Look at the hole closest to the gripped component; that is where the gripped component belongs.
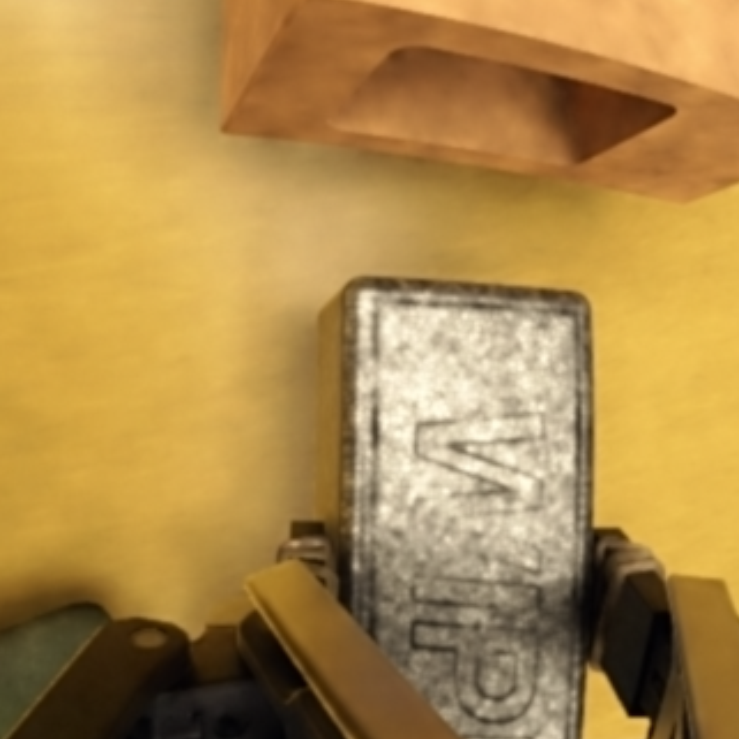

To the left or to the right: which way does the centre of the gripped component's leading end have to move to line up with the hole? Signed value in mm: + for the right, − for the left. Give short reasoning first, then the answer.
Leading end at (450, 294), hole at (503, 113)
Gap along the axis ≈ 23.5 mm
Pushed straight in, it lands at (446, 183)
Its miss has a component of 60.3 px to the left
Scale that way ≈ 5.35 px/mm
Offset = 60.3 / 5.35 = 11.3 mm
Answer: 11.3
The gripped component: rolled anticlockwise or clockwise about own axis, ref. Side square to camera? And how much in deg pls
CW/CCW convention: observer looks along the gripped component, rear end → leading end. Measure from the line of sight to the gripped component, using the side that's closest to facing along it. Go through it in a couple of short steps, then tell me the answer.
Across its leading end, its midline runs from (333, 287) to (557, 301)
Square to the camera, that would run from (332, 295) to (569, 294)
So it's rolled about 19° clockwise
Answer: 19 deg clockwise
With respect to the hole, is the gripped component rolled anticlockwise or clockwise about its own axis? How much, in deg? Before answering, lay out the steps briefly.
Across its leading end, its midline runs from (333, 287) to (557, 301)
Matched to the hole, that would run from (338, 283) to (550, 304)
So it's rolled about 8° anticlockwise
Answer: 8 deg anticlockwise
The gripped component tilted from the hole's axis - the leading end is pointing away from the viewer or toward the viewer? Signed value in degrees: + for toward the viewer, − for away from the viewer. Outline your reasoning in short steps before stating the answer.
If it were straight, the gripped component would be seen about 78° from end-on
It's seen about 78° from end-on
Its rear end leans 78 - 78 = 0°
Answer: 0
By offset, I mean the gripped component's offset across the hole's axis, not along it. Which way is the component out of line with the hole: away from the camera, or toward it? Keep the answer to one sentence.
It is out of line away from the camera.
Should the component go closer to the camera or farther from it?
Closer
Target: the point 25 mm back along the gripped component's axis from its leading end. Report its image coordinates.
(451, 418)
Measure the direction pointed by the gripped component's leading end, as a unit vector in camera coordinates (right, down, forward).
[0.01, -1.00, 0.04]
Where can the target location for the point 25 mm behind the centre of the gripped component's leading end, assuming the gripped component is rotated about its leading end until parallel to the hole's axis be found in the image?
(453, 418)
